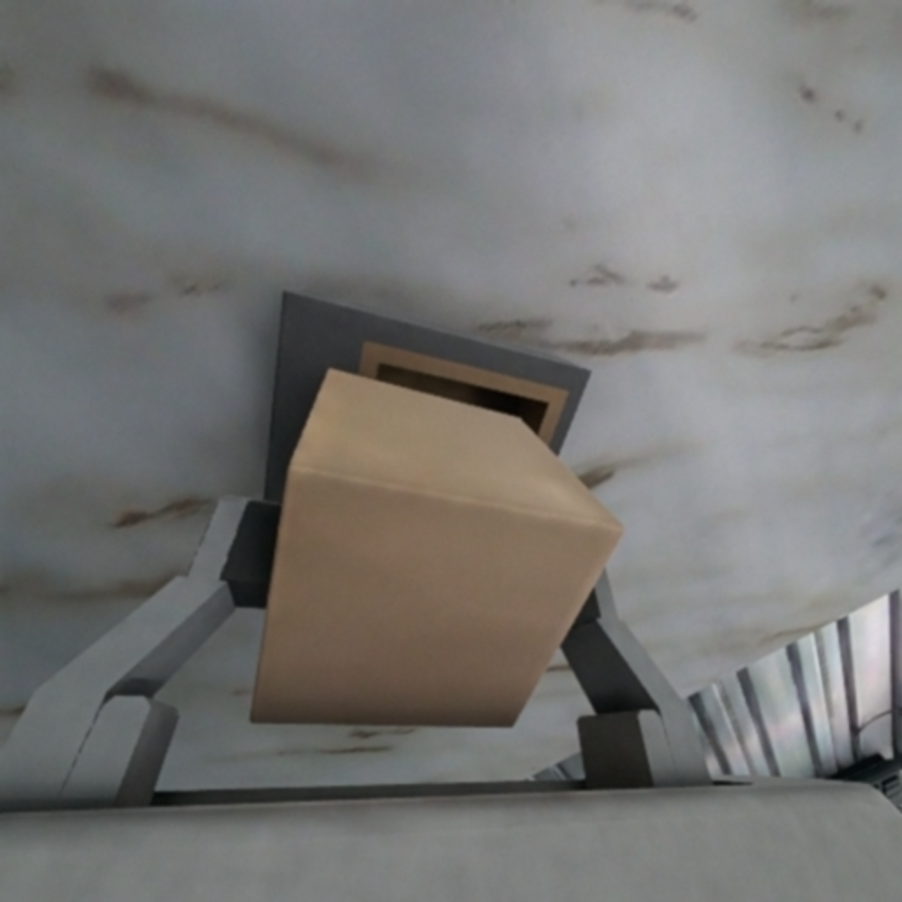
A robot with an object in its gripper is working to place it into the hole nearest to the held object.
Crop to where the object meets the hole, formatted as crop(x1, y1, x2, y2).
crop(180, 260, 640, 720)
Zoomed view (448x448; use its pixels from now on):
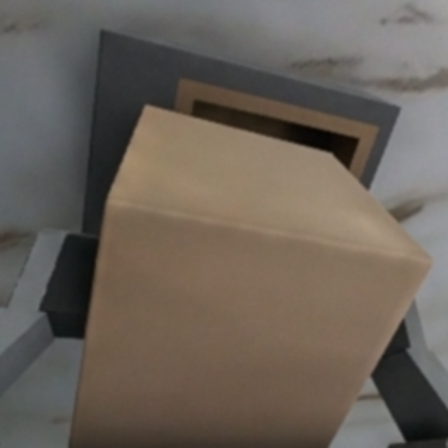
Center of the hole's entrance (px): [260, 197]
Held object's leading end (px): [221, 212]
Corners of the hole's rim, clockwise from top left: [194, 98], [361, 137], [311, 272], [164, 253]
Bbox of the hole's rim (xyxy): [164, 98, 361, 272]
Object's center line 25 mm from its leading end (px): [225, 256]
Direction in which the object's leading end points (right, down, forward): [-0.16, -0.42, 0.89]
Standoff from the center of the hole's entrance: 16 mm
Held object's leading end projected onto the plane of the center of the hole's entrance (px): [219, 193]

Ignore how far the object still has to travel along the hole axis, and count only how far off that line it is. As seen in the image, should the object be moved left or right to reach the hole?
Right

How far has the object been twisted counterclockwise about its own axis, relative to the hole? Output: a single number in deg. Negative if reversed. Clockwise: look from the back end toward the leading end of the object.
-2

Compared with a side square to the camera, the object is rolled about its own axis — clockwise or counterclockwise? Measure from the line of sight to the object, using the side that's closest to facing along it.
Clockwise

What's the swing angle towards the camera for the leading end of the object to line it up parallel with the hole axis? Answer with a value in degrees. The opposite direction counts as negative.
-2

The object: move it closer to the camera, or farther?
Farther

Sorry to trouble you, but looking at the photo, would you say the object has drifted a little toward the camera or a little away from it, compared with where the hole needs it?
toward
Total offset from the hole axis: 16 mm
